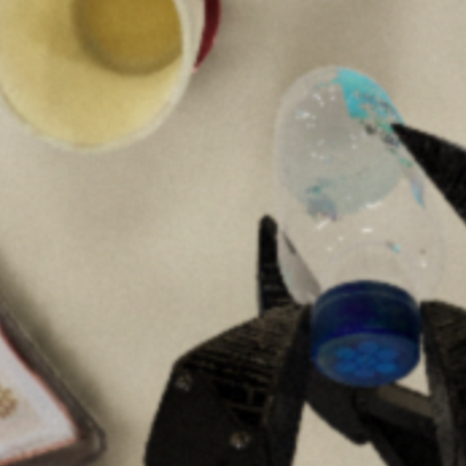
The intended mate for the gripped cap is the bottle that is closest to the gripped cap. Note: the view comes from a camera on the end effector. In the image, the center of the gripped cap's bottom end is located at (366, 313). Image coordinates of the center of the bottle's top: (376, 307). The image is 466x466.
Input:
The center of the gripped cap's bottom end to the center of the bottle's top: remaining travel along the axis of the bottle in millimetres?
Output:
7.8 mm

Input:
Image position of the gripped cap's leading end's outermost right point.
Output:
(420, 308)

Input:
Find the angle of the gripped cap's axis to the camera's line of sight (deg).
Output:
53

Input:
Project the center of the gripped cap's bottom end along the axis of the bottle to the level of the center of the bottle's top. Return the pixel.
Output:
(363, 299)

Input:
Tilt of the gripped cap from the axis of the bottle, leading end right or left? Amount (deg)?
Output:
9° right

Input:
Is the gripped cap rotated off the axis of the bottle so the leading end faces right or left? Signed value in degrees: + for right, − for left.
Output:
9

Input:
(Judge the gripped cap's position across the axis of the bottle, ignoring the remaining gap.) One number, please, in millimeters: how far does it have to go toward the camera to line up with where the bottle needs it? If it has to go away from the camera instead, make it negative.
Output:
-3.8 mm

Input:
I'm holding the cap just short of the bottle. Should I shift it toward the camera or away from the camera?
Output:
I should shift it away from the camera.

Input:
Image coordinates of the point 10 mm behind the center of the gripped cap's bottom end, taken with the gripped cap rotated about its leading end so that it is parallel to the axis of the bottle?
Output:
(370, 332)

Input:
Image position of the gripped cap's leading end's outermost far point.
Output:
(376, 343)

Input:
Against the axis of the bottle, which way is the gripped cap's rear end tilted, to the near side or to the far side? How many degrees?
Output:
19° to the far side

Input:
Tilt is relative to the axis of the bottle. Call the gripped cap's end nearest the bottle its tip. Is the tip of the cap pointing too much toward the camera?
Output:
Yes

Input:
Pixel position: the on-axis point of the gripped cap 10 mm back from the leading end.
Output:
(366, 341)
